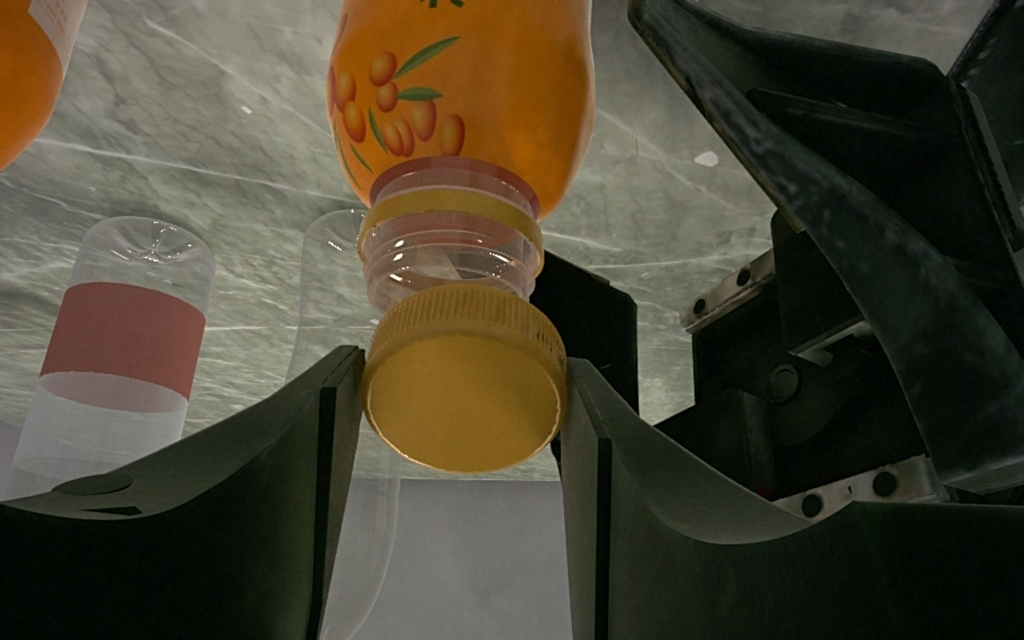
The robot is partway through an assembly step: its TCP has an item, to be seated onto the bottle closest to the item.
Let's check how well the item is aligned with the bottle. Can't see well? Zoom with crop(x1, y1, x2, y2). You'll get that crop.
crop(290, 210, 630, 550)
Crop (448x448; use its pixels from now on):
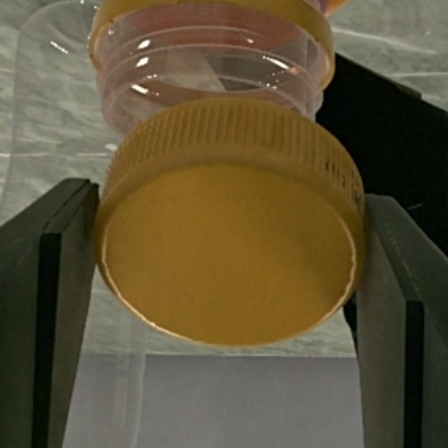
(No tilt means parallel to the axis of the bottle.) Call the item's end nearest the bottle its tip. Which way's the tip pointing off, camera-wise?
Away from the camera.
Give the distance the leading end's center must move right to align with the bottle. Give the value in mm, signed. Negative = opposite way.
-5.0
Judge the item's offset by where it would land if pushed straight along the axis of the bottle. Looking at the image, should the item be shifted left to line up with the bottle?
Yes
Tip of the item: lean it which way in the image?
Left
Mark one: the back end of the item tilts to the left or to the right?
left
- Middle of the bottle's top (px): (208, 122)
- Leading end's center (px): (234, 203)
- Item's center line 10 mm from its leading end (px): (229, 248)
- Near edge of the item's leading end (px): (245, 97)
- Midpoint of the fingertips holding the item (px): (235, 183)
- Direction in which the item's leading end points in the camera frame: [0.02, -0.61, 0.79]
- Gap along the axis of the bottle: 13.7 mm
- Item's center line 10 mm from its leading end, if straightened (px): (230, 265)
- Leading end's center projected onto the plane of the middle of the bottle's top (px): (238, 123)
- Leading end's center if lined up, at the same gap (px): (202, 202)
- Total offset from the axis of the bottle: 5.0 mm
